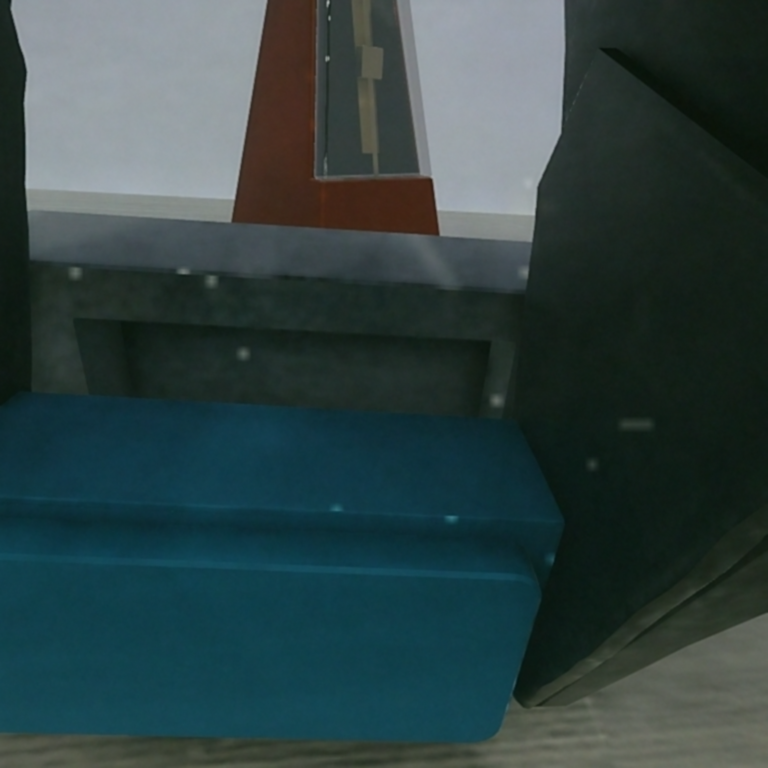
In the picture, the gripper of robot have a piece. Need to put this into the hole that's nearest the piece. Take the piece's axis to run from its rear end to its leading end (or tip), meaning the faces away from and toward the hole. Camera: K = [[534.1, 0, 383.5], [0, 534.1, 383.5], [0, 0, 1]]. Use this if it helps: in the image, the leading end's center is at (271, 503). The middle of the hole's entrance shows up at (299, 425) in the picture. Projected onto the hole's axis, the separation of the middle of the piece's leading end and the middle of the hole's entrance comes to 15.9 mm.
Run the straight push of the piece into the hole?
No. Move the piece 1.4 mm right and 3.1 mm to the near side. Then slide it straight in.
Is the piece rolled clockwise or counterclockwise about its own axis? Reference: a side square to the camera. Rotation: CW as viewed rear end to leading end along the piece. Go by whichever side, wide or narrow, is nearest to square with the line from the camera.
counterclockwise
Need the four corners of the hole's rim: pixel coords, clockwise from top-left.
(72, 317), (516, 341), (482, 513), (111, 498)
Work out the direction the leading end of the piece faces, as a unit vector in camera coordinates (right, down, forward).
[-0.02, -0.46, 0.89]
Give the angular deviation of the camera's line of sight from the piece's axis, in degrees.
41.1°
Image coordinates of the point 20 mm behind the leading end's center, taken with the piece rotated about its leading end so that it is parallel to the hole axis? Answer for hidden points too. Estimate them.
(240, 628)
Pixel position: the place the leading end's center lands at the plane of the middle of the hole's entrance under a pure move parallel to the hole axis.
(287, 439)
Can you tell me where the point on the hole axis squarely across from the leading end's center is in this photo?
(285, 488)
